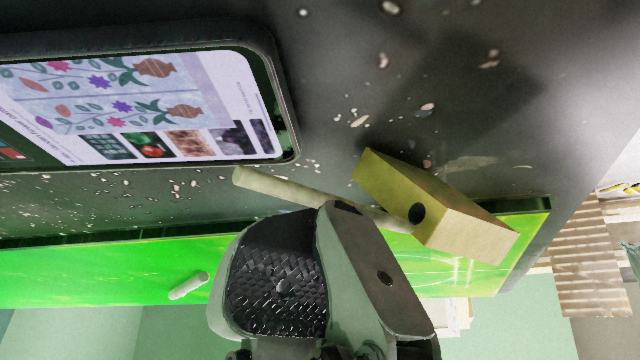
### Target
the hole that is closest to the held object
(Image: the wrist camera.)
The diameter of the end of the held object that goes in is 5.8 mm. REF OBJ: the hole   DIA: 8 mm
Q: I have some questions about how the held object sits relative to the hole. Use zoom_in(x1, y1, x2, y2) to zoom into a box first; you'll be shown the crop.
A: zoom_in(330, 190, 430, 290)
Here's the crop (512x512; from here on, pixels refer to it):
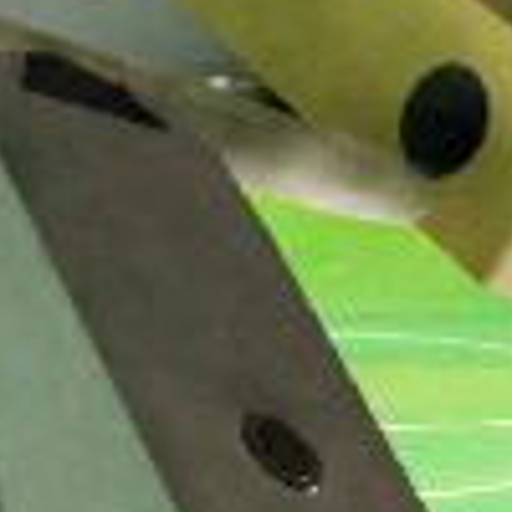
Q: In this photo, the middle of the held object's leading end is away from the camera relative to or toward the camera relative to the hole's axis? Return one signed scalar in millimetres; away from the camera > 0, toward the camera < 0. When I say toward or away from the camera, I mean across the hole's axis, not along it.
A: -2
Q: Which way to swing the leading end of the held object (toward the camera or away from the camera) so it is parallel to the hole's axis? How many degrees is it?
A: 0 deg
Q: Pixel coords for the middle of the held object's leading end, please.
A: (423, 199)
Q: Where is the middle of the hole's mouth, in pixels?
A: (443, 120)
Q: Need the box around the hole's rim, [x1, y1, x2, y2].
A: [403, 67, 486, 173]
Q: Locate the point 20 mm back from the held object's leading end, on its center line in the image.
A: (220, 137)
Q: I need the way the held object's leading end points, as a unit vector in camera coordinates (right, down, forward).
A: [0.81, 0.28, 0.52]
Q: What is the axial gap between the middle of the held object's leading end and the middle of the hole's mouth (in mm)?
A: 2 mm
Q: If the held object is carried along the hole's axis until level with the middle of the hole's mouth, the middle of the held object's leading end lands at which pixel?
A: (438, 203)
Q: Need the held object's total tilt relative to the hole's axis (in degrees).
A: 1 deg
